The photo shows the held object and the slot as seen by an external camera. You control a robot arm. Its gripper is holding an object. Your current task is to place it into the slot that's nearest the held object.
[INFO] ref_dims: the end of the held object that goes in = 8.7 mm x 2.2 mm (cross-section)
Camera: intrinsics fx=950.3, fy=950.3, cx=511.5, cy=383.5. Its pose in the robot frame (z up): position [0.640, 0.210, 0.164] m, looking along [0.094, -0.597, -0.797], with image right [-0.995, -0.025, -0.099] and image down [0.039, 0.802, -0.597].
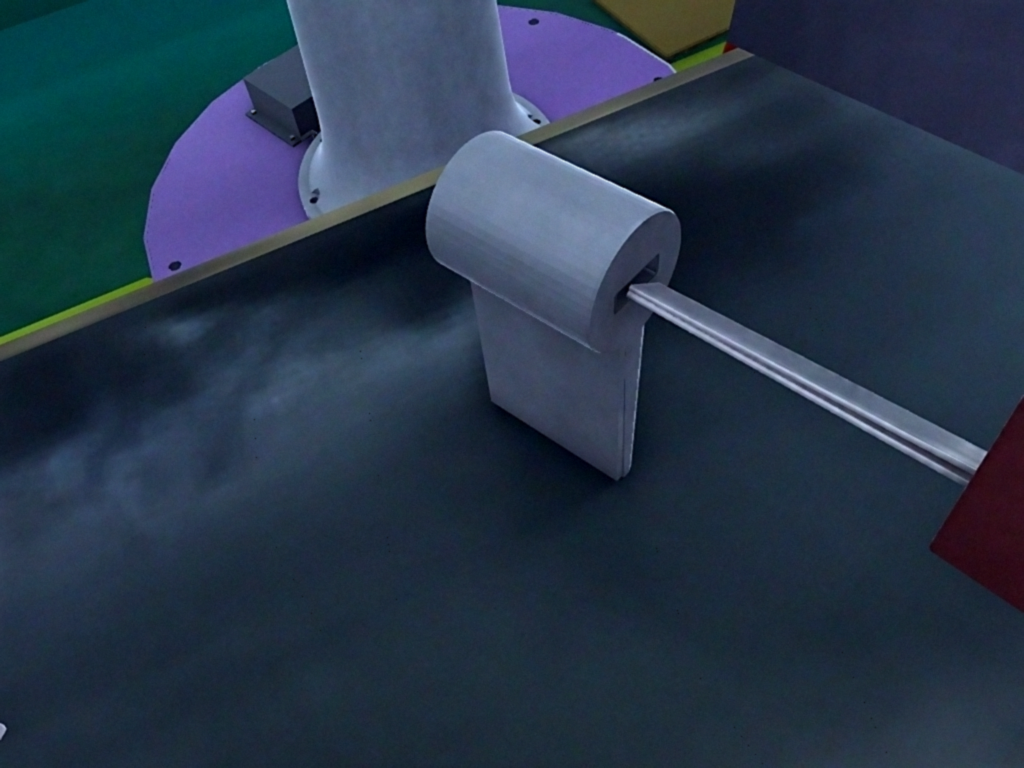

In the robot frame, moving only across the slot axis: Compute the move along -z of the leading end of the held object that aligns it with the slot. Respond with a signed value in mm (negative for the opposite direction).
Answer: 0.2
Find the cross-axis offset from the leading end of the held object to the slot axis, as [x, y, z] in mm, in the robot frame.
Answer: [-0.3, -0.4, -0.2]
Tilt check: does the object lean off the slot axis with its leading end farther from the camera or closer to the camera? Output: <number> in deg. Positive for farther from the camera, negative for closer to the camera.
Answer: 4.9
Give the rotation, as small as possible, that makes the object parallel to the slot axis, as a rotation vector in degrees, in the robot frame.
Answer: [-2, -3, 4]
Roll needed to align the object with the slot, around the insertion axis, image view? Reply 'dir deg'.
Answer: ccw 33.7
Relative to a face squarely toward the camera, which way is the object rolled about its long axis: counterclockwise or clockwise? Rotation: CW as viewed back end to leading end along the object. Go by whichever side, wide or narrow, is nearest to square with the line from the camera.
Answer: Counterclockwise
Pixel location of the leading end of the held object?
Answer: [643, 289]
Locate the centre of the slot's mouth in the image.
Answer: [636, 283]
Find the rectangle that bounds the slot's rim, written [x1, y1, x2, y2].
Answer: [616, 255, 657, 312]
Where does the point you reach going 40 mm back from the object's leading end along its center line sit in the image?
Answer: [886, 421]
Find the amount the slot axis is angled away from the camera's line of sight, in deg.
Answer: 67.0°
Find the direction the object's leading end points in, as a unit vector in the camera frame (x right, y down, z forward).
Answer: [-0.71, -0.48, 0.52]
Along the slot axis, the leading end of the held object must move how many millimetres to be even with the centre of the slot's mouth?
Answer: 1.5 mm
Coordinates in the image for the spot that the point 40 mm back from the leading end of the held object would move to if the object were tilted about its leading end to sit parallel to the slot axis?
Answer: [893, 419]
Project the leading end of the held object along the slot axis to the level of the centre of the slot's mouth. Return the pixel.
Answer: [634, 285]
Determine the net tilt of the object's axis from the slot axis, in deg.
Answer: 5.0°
